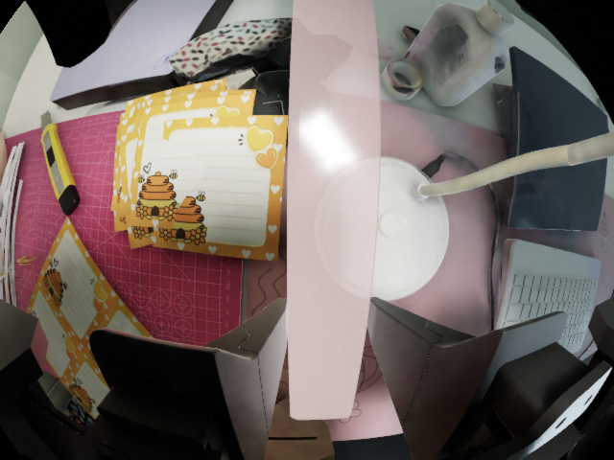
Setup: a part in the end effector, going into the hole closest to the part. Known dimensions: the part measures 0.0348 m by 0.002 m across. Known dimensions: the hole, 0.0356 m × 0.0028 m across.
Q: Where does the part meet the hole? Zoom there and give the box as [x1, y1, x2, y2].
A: [220, 170, 510, 460]
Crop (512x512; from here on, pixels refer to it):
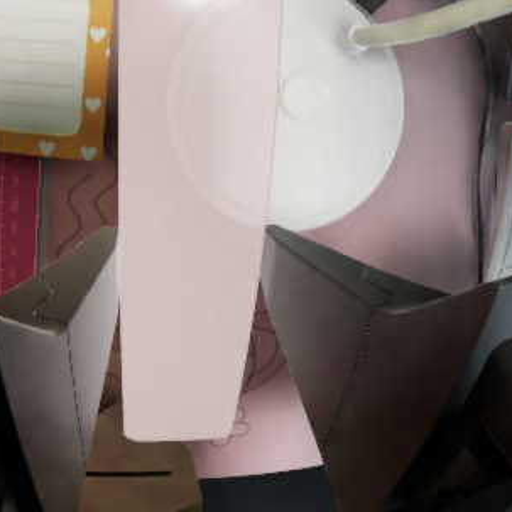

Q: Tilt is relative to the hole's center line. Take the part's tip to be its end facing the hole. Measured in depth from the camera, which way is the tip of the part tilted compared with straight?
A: Away from the camera

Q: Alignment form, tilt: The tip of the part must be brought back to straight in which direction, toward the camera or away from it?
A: The tip must be brought back 12° toward the camera.

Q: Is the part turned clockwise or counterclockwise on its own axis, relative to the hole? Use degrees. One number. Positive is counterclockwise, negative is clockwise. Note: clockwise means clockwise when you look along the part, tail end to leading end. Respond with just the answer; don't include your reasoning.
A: -2

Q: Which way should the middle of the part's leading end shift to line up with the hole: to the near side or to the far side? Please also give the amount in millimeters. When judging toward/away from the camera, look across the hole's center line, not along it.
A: far side, 6.8 mm

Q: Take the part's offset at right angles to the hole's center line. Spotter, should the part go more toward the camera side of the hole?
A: No

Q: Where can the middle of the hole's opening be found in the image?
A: [123, 474]

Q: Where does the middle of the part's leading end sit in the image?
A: [177, 438]

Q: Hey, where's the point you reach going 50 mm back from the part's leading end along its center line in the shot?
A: [186, 330]

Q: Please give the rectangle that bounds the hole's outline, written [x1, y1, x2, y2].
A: [75, 470, 171, 476]

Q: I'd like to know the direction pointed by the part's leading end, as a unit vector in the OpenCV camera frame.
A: [-0.02, 0.98, 0.19]

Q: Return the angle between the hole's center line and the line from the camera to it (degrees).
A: 43 degrees

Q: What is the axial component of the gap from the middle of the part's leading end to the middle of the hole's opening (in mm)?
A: 26.4 mm

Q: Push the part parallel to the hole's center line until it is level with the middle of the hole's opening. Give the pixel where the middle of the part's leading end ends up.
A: [175, 487]

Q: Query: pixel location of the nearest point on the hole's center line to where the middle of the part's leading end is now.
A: [121, 425]

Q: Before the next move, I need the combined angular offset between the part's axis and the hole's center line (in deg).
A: 12 degrees
